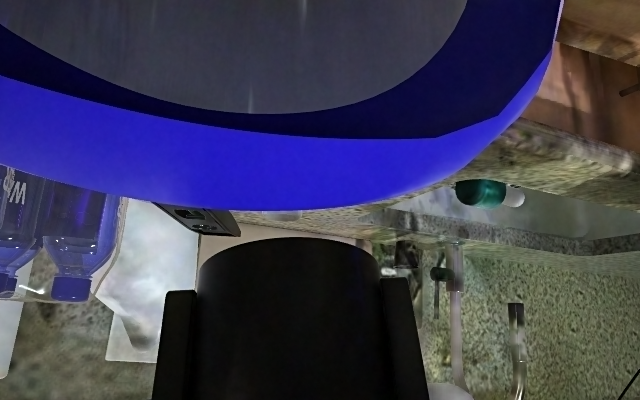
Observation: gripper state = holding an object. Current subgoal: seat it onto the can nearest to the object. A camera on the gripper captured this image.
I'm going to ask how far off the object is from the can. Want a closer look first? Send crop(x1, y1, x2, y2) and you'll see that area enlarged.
crop(160, 150, 410, 400)
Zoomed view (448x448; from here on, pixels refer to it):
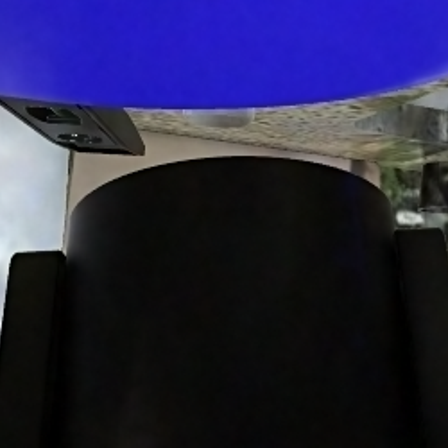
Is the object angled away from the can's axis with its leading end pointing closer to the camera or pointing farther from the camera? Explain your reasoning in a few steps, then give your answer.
If it were straight, the object would be seen about 85° from end-on
It's seen about 68° from end-on
Its back end leans 85 - 68 = 17° closer to the camera, so its leading end points farther from the camera
=> farther
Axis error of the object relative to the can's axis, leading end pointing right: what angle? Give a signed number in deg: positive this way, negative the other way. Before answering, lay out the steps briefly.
Leading end at (233, 226)
30 mm back along its center line: (238, 425)
If it were straight, that would be at (219, 426)
The difference has a component of 17.1 px right
At about 6.81 px/mm, that's 17.1 / 6.81 = 2.5 mm
Its back end leans asin(2.5 / 30) = 5° that way, so its leading end points left
=> -5
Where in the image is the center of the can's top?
(218, 121)
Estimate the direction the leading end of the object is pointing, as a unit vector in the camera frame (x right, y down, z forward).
[-0.06, -0.85, 0.52]
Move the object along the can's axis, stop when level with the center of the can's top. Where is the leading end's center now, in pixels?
(240, 123)
